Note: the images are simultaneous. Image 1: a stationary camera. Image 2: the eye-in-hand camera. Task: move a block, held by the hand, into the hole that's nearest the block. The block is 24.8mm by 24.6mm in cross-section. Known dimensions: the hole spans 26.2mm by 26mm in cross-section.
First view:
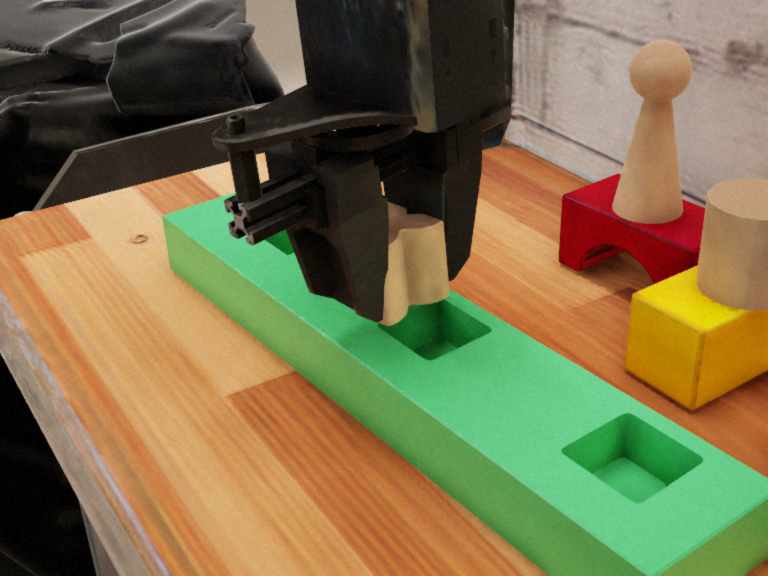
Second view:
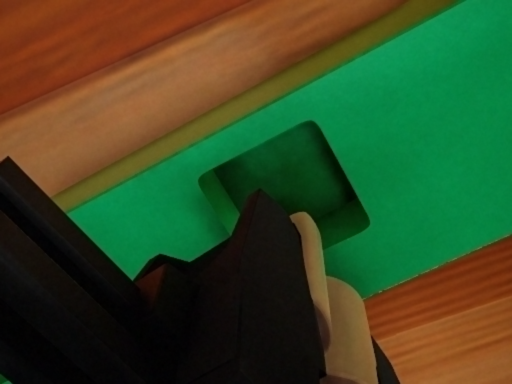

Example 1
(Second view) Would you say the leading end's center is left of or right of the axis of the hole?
Left

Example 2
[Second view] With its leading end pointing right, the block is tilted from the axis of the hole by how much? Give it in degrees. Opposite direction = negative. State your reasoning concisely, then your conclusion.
Leading end at (278, 284)
10 mm back along its center line: (278, 319)
If it were straight, that would be at (279, 316)
The difference has a component of 1.5 px left
At about 5.87 px/mm, that's 1.5 / 5.87 = 0.3 mm
Its tail end leans asin(0.3 / 10) = 2° that way, so its leading end points right
Answer: 2

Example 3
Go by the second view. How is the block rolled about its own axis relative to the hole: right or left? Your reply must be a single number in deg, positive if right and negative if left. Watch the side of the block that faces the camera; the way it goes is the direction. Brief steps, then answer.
Across its leading end, its midline runs from (221, 309) to (338, 258)
Matched to the hole, that would run from (221, 308) to (338, 258)
So it's rolled about 1° left
Answer: -1

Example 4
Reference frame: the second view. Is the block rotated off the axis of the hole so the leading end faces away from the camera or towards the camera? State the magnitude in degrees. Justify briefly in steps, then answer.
If it were straight, the block would be seen about 32° from end-on
It's seen about 36° from end-on
Its tail end leans 36 - 32 = 4° away from the camera, so its leading end points towards the camera
Answer: Towards, 4 degrees

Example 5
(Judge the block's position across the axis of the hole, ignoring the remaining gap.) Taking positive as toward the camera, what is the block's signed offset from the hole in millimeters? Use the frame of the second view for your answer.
-11.5 mm

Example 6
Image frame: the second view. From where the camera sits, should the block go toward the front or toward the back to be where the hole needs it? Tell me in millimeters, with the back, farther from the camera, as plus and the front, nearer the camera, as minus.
-11.5 mm
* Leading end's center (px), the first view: (395, 297)
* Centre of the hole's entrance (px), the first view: (434, 327)
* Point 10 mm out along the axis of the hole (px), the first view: (434, 299)
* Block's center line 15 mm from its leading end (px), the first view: (389, 253)
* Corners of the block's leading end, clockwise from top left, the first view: (337, 298), (401, 269), (453, 296), (387, 328)
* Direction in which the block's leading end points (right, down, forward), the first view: [0.11, 0.87, 0.49]
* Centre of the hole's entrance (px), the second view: (285, 202)
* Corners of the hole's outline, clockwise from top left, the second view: (193, 178), (314, 115), (373, 226), (258, 280)
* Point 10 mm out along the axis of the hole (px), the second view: (286, 225)
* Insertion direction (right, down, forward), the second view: [0.02, -0.39, 0.92]
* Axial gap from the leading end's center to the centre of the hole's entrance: 11.3 mm
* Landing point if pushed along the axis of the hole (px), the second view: (277, 254)
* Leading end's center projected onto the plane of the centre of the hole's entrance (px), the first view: (396, 329)
